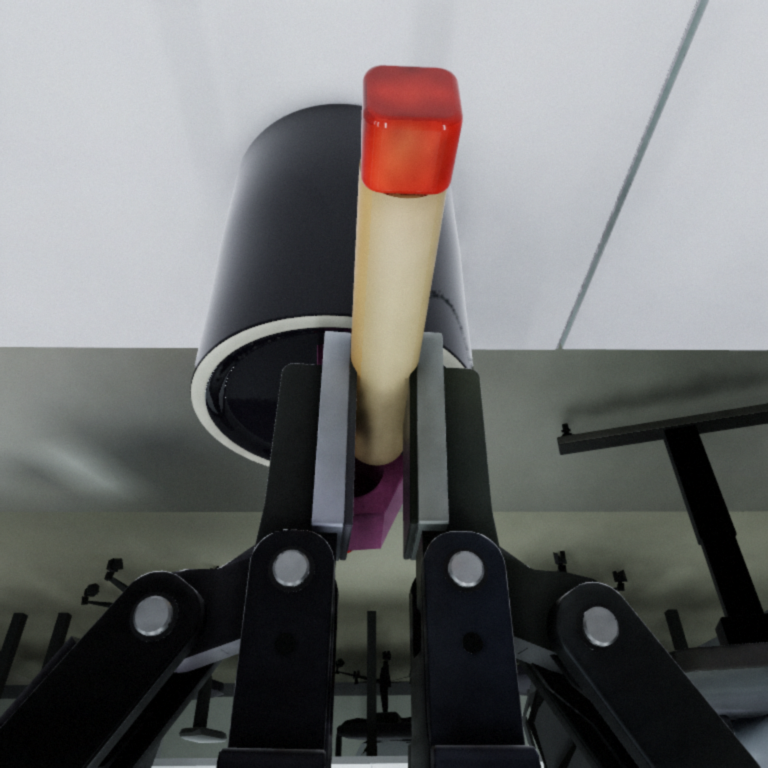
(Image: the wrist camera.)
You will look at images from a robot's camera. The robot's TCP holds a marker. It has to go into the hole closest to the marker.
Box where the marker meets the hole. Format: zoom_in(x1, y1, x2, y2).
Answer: zoom_in(240, 270, 530, 560)
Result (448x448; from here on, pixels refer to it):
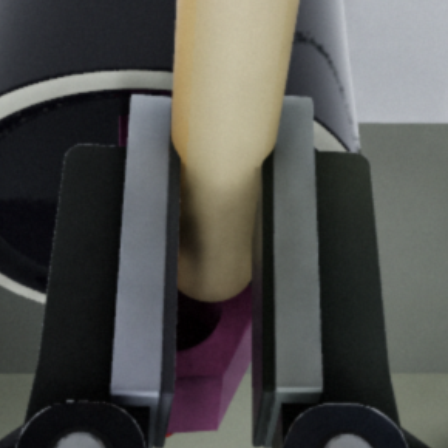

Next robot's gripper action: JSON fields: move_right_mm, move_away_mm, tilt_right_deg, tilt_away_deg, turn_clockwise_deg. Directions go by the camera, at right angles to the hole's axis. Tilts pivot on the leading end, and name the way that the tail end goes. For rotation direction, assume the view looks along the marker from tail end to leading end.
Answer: {"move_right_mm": -5.5, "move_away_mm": -6.8, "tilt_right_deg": -1, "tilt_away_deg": 5, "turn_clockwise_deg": 0}
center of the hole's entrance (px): (170, 303)
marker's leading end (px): (210, 260)
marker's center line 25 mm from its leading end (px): (219, 171)
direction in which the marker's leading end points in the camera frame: [-0.06, 0.52, 0.86]
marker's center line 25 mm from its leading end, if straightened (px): (217, 155)
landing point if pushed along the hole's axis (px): (210, 263)
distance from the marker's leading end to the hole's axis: 0.88 cm
